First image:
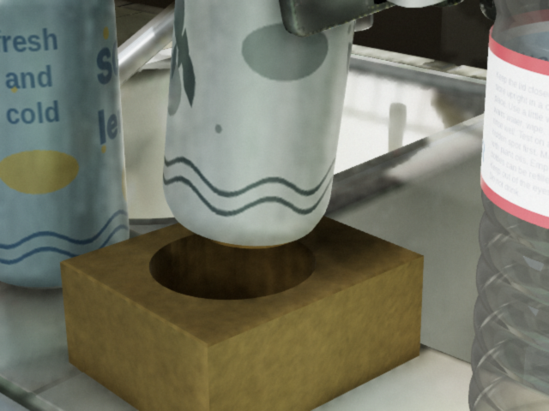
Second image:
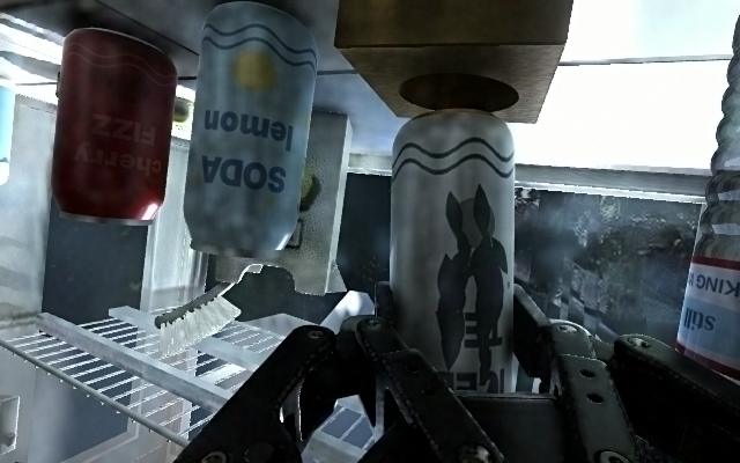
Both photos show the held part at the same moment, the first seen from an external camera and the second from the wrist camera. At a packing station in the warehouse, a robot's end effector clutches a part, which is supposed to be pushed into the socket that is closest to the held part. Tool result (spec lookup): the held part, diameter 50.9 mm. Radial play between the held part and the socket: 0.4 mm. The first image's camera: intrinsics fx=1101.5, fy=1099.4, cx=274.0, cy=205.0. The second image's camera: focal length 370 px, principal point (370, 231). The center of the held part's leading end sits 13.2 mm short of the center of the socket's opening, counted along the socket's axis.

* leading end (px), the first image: (243, 219)
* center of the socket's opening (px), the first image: (232, 262)
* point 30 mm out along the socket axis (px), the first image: (230, 171)
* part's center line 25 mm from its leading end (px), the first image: (251, 145)
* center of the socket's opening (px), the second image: (456, 96)
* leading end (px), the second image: (451, 124)
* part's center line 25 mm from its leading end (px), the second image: (450, 181)
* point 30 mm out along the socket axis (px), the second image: (446, 164)
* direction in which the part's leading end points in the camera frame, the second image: [0.02, -1.00, 0.03]
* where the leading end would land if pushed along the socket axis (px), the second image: (456, 93)
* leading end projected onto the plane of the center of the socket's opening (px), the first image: (244, 258)

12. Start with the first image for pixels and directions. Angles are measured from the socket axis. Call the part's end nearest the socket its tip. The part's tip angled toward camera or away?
away

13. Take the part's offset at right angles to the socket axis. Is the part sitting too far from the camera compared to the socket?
Yes

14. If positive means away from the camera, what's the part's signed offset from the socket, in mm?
+2.4 mm

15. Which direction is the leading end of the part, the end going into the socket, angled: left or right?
left

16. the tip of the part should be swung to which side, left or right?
right
